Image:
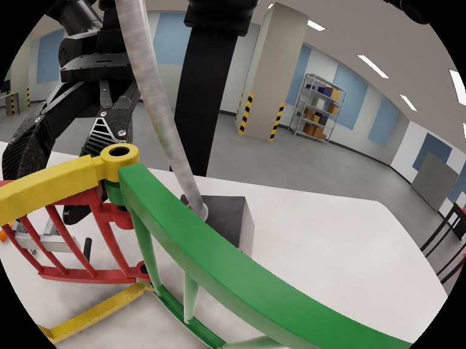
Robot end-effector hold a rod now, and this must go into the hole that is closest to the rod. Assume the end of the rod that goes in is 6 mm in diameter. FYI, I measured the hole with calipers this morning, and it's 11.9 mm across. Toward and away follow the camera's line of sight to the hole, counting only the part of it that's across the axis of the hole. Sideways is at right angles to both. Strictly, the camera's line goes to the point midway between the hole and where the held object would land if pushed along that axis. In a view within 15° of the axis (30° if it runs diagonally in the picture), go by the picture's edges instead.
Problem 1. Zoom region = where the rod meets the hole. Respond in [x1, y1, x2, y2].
[140, 150, 240, 250]
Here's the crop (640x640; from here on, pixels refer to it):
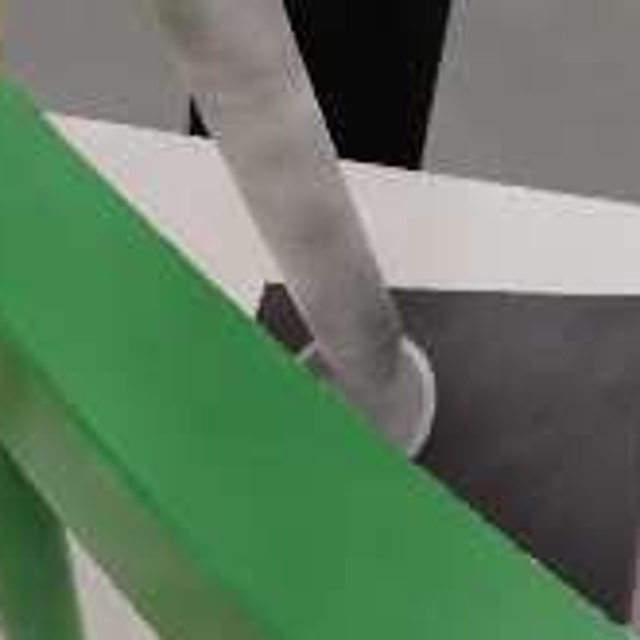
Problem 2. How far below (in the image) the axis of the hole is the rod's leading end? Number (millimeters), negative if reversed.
-3.4
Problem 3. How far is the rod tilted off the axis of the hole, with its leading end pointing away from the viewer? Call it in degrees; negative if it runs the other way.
3
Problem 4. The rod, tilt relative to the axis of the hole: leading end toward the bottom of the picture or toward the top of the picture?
Down
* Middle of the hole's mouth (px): [349, 407]
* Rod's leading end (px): [376, 370]
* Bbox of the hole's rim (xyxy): [279, 334, 424, 483]
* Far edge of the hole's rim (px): [304, 360]
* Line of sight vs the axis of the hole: 33°
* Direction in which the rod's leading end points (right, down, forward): [0.06, 0.64, 0.77]
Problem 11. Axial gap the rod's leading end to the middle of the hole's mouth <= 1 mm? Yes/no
Yes
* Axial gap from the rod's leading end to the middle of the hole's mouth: 0.9 mm
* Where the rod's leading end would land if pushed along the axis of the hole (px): [381, 375]
